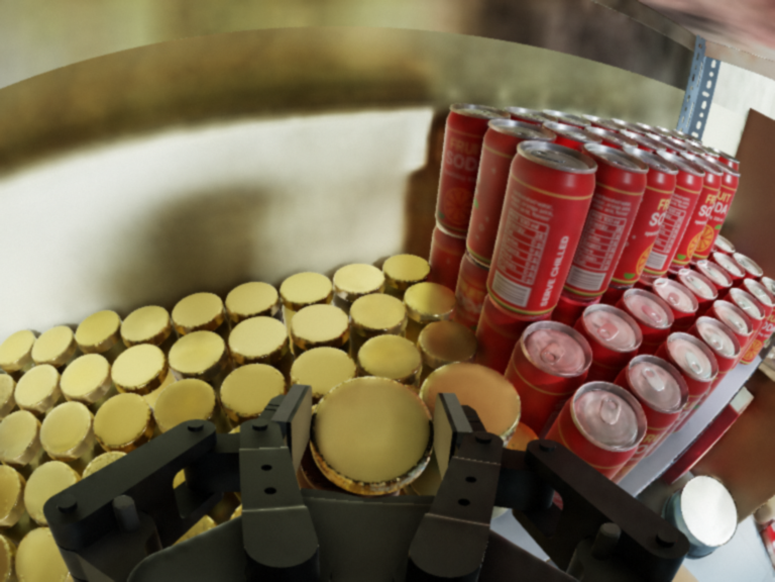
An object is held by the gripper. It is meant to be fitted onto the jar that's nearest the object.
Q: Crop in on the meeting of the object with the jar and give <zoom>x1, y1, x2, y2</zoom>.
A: <zoom>200, 280, 470, 550</zoom>
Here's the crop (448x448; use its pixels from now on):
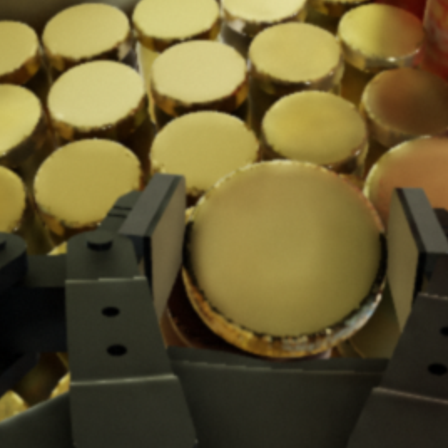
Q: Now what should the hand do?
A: Swing the object's top 7° further from the camera, pivoting on its lower end. Shift the object 10.0 mm to the left. Then slide it straight on.
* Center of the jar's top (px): (244, 270)
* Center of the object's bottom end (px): (284, 262)
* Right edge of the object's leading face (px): (385, 259)
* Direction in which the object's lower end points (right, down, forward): [-0.06, 0.71, 0.70]
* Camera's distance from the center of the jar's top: 17.3 cm
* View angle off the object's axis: 24°
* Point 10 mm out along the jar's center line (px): (243, 250)
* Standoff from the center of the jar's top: 4.6 mm
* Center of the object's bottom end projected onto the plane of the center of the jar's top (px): (284, 271)
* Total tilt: 7°
